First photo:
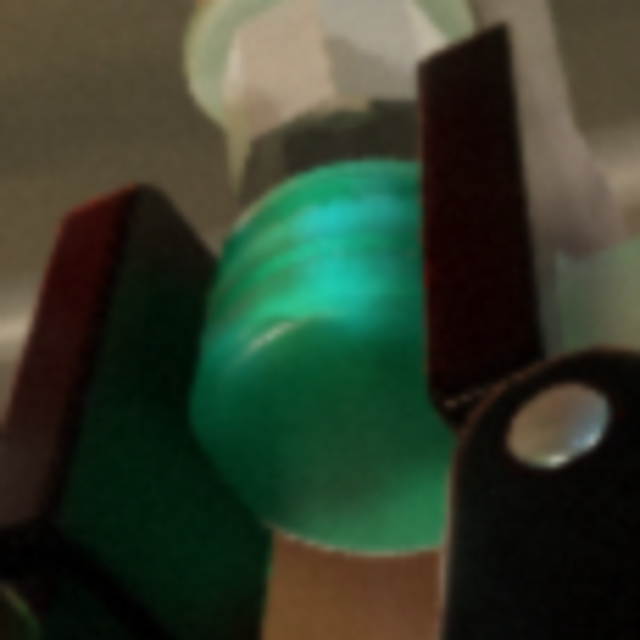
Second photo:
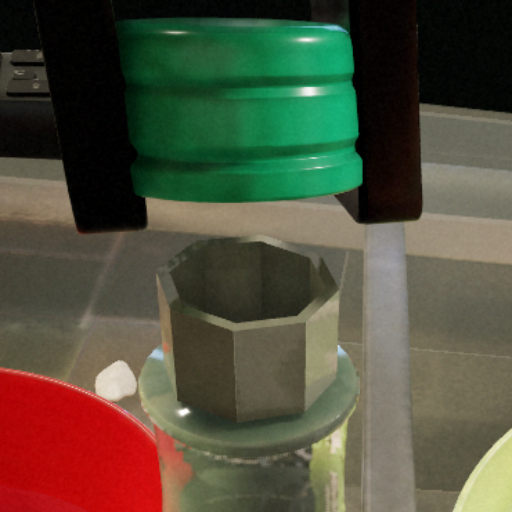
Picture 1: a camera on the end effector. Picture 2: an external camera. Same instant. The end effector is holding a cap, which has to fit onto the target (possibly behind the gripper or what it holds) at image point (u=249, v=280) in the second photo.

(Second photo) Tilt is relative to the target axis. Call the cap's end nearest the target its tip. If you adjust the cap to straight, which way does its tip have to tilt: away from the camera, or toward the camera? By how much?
Away from the camera, 20 degrees
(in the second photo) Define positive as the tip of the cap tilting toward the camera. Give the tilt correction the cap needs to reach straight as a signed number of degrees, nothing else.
-20
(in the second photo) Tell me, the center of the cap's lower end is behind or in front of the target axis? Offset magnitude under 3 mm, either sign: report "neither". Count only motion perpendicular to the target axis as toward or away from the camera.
neither
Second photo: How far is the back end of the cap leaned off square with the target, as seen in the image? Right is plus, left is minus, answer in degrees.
-4°
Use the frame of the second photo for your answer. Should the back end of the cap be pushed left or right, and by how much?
Right, 4°
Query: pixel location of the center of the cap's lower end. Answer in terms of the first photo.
(381, 297)
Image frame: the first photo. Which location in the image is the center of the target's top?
(357, 177)
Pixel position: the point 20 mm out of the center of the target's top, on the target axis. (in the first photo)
(399, 378)
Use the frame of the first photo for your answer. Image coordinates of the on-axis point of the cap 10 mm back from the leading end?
(379, 378)
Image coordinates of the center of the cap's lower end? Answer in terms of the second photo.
(245, 184)
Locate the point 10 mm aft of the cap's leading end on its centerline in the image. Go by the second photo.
(236, 89)
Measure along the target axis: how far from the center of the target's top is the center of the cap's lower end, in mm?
12 mm
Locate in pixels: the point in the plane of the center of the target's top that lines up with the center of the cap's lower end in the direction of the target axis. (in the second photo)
(248, 279)
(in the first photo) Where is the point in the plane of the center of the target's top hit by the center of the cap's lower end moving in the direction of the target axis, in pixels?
(356, 177)
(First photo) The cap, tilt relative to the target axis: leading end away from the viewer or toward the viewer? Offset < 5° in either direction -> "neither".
away
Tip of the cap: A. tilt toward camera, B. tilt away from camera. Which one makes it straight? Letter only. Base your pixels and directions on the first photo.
A
